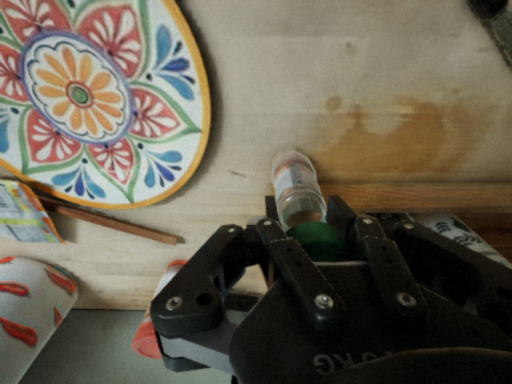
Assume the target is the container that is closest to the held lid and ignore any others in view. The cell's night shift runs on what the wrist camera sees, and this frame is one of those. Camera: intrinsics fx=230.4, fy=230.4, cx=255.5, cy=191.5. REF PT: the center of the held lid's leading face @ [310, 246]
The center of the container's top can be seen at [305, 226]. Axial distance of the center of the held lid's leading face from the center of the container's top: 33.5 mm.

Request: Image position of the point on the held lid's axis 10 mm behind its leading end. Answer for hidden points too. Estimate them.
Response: [313, 259]
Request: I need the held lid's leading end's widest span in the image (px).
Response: 67 px
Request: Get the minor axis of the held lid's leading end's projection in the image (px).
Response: 46 px
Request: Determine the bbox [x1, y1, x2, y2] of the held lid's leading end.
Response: [277, 221, 343, 267]
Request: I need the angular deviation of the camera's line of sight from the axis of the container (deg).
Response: 42.1 degrees
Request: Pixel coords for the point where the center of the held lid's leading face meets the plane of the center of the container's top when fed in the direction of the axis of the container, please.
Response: [301, 212]
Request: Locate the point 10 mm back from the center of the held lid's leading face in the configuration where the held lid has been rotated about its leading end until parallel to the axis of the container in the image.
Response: [313, 259]
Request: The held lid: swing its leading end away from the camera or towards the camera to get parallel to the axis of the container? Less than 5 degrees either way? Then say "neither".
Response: neither
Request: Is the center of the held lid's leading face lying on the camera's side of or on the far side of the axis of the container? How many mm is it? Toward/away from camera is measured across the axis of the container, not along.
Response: Camera's side, 14.0 mm
